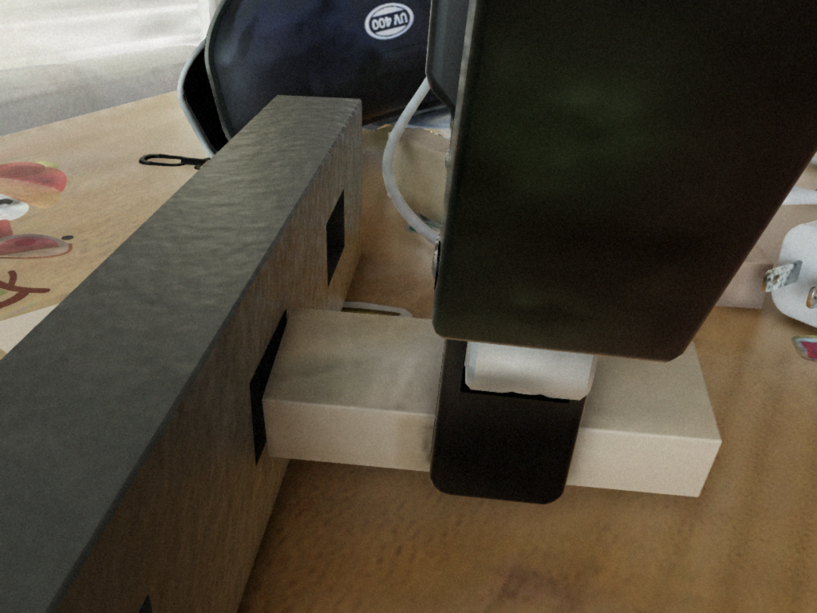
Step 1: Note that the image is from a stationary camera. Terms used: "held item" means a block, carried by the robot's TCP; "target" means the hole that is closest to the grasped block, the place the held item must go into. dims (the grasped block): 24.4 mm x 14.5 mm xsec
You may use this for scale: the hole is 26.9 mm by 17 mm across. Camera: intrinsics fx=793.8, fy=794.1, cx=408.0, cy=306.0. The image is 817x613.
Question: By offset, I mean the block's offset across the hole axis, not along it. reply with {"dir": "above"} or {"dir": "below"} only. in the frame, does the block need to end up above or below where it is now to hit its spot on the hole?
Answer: {"dir": "below"}
